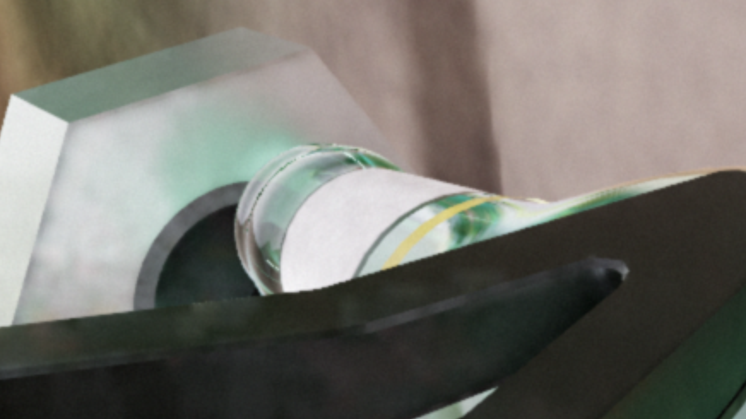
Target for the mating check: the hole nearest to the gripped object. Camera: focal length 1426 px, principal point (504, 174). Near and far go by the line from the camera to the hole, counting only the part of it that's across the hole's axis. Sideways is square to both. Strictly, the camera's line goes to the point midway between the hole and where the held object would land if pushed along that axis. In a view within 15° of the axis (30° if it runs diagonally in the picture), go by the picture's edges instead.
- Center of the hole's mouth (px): (241, 292)
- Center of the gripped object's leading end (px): (308, 220)
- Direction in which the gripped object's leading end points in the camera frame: [-0.48, -0.20, 0.85]
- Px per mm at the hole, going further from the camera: 5.1
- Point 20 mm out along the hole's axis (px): (302, 328)
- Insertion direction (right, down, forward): [-0.61, -0.22, 0.76]
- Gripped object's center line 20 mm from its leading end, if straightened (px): (374, 252)
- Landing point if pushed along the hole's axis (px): (289, 210)
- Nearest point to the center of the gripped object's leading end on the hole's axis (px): (260, 303)

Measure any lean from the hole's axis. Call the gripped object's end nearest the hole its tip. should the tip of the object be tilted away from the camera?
no

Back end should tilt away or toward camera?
away
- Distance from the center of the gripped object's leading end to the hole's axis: 15.5 mm
